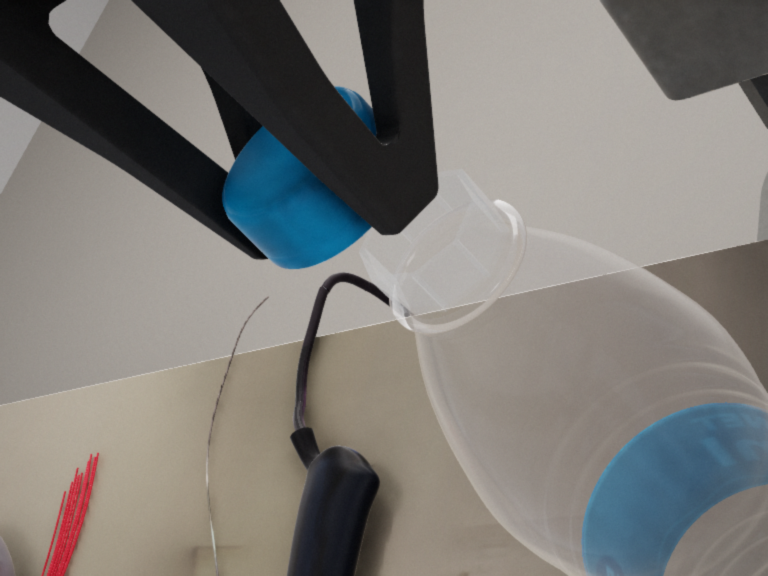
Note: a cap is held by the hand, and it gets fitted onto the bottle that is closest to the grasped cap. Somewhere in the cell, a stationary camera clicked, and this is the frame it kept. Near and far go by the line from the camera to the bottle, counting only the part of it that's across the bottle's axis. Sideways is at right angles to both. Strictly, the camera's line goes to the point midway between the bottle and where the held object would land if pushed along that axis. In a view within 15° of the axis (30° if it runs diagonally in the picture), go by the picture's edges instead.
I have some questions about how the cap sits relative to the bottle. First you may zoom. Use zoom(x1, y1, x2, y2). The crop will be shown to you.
zoom(150, 0, 520, 370)
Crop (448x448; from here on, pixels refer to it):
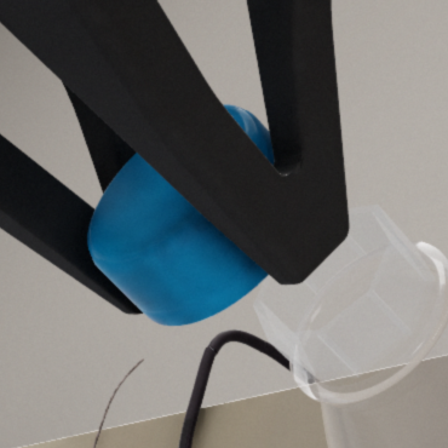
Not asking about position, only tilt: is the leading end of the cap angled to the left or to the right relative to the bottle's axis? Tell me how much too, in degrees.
left, 1°
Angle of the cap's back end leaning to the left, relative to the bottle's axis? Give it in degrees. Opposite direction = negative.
-1
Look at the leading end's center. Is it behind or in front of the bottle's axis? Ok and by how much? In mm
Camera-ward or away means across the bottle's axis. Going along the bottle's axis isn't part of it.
behind, 7 mm
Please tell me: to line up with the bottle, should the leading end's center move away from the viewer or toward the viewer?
toward
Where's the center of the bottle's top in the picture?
(322, 272)
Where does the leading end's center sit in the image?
(224, 242)
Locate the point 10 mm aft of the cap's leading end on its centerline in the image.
(183, 199)
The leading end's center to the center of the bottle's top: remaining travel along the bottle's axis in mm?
12 mm
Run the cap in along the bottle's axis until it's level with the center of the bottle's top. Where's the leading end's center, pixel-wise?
(272, 289)
